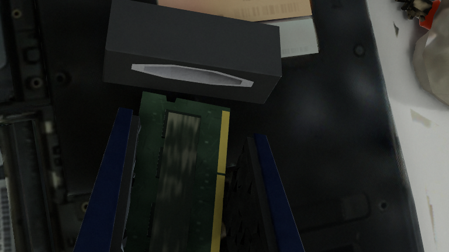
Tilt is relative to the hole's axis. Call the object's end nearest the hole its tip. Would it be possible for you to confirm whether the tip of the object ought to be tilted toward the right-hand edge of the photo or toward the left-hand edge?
It ought to be tilted toward the left-hand edge.
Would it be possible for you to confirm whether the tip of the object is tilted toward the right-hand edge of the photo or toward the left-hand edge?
It is tilted toward the right-hand edge.
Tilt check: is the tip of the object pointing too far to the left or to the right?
right
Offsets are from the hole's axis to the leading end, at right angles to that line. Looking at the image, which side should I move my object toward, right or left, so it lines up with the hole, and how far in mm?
Right, 1.9 mm
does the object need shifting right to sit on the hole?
yes
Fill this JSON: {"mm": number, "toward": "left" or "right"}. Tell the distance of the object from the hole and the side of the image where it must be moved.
{"mm": 1.9, "toward": "right"}
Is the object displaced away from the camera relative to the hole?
Yes
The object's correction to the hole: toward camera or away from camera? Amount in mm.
Toward camera, 1.8 mm.
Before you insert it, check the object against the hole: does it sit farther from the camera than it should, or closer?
Farther
